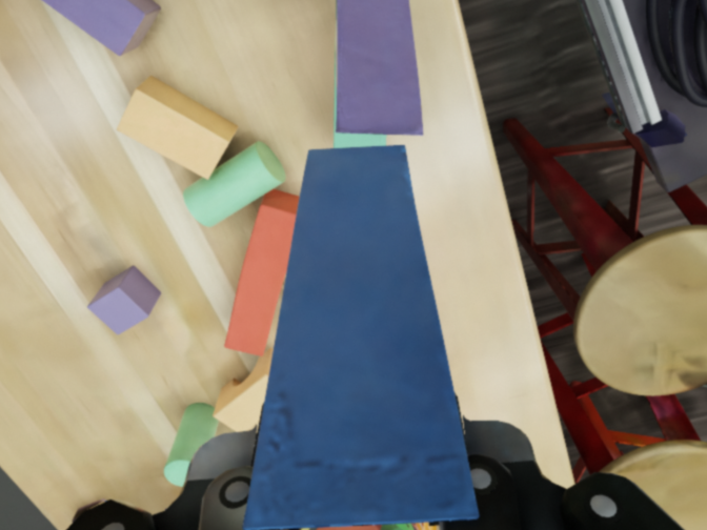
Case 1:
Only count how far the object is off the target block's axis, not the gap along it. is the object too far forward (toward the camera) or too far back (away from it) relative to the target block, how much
too far forward, 8 mm
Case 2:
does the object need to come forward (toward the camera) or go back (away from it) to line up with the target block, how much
back, 8 mm
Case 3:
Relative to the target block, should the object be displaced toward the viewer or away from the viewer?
Away from the viewer
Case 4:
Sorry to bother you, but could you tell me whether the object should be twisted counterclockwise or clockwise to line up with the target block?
Clockwise
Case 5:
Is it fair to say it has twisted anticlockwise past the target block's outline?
Yes
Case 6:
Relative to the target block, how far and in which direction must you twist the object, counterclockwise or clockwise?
Twist it 4° clockwise.
